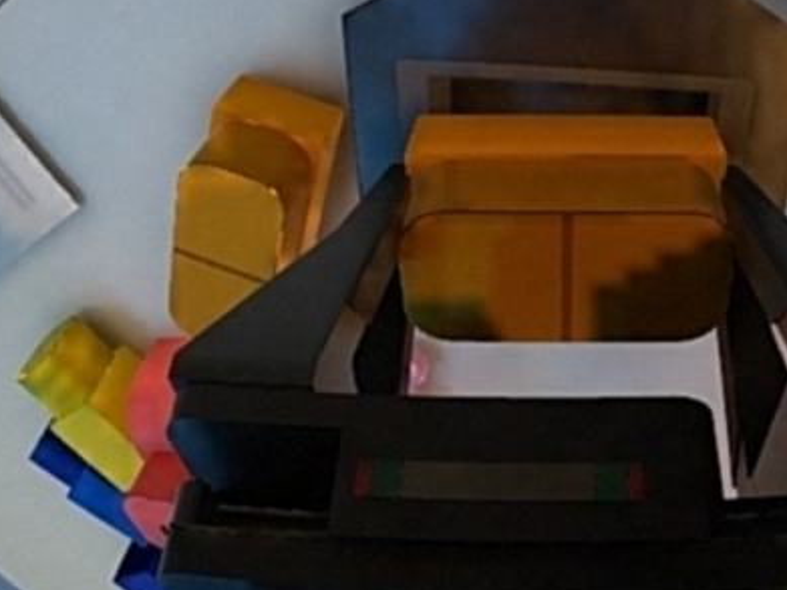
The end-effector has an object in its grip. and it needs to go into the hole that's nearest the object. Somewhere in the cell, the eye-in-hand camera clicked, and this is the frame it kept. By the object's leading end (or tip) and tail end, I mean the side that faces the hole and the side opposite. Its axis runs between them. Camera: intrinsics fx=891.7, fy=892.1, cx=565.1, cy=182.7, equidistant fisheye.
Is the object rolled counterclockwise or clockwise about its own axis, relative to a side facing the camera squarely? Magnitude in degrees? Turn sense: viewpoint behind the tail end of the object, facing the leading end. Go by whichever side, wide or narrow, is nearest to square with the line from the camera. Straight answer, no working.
clockwise, 2°
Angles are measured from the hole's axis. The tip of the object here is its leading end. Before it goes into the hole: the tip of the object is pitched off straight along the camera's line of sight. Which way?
Away from the lens
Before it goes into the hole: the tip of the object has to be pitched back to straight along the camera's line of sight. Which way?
Toward the lens
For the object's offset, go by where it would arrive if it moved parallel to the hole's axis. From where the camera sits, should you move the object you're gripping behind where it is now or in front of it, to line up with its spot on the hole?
In front
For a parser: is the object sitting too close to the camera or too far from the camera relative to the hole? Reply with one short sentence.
It is too far from the camera.
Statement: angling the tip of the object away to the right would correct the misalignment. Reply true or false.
true
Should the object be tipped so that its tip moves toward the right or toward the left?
Its tip should move toward the right.
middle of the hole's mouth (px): (570, 147)
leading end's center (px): (564, 180)
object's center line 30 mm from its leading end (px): (566, 253)
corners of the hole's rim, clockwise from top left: (426, 74), (721, 92), (705, 216), (433, 198)
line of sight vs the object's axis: 27°
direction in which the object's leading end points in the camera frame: [-0.01, -0.46, 0.89]
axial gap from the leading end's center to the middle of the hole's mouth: 7 mm
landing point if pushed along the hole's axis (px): (567, 162)
